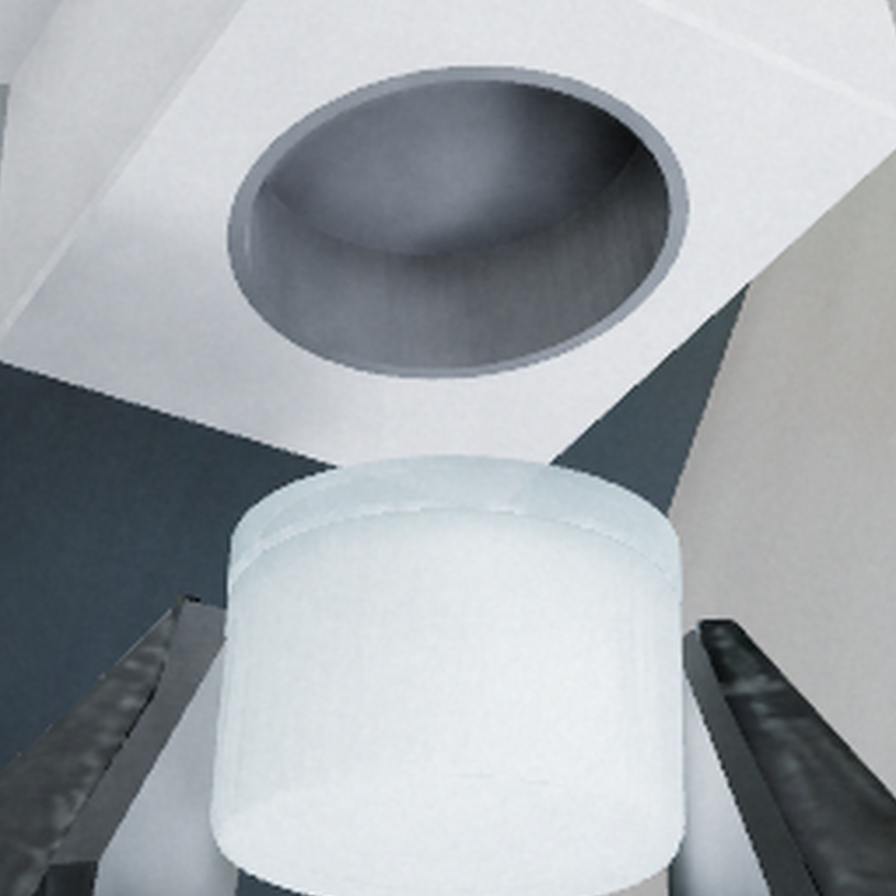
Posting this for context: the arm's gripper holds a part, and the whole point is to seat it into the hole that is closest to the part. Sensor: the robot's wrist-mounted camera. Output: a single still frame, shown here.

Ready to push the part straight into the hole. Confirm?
Not yet. Tilt the part's back end 5° to the right and 8° toward the viewer, pivoting on its leading end. Shift the part 2 mm to the right and 7 mm toward the viewer. Then push it straight in.

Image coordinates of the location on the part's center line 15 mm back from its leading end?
(450, 765)

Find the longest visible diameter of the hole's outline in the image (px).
426

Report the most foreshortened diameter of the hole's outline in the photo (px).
285

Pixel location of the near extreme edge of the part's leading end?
(440, 454)

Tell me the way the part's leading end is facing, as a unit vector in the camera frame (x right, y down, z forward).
[0.03, -0.85, 0.53]

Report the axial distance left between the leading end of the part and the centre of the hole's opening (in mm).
25

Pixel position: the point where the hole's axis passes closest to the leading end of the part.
(482, 504)

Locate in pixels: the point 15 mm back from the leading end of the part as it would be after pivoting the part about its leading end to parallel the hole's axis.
(469, 751)

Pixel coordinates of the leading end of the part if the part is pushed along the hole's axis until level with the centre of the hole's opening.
(433, 293)

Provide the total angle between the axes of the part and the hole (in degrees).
10
